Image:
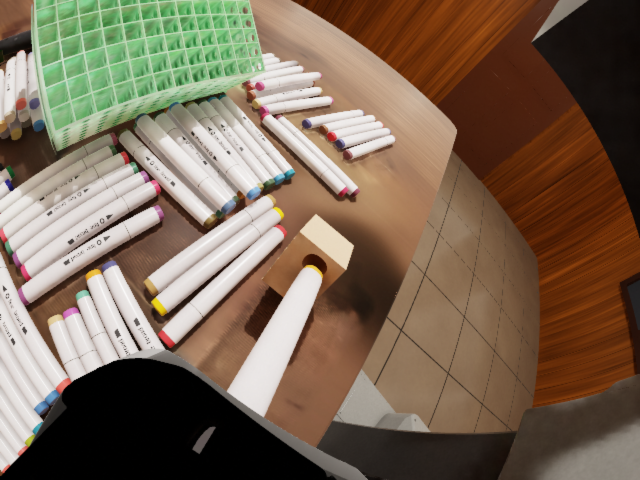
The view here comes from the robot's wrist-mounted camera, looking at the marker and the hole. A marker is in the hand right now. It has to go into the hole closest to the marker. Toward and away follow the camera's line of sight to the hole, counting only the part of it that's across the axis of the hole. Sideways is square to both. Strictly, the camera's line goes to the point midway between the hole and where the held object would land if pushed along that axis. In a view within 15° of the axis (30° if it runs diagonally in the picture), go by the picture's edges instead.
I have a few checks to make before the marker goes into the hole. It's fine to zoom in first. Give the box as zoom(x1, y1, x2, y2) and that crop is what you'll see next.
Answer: zoom(260, 230, 360, 330)
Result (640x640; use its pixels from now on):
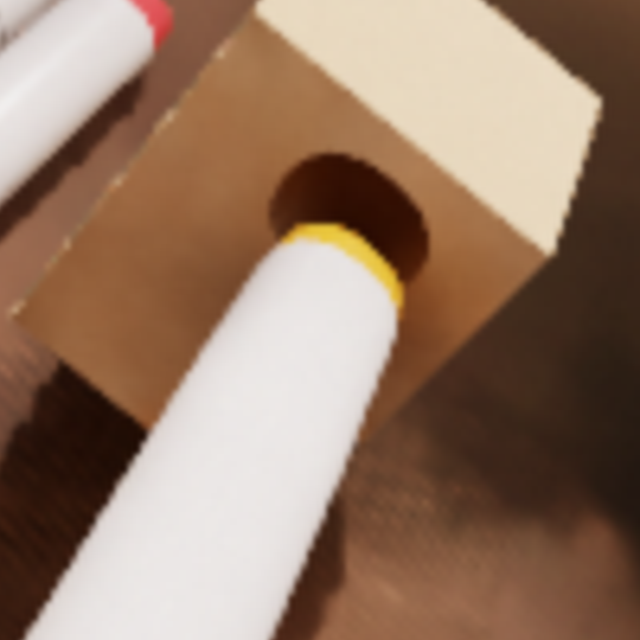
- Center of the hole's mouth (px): (348, 228)
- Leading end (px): (336, 281)
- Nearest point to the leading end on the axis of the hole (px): (347, 231)
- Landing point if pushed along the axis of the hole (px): (337, 278)
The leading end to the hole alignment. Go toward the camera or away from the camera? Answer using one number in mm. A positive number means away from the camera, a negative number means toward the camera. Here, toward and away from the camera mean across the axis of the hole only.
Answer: -5.8
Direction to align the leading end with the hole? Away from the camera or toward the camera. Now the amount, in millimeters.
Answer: Toward, 5.8 mm
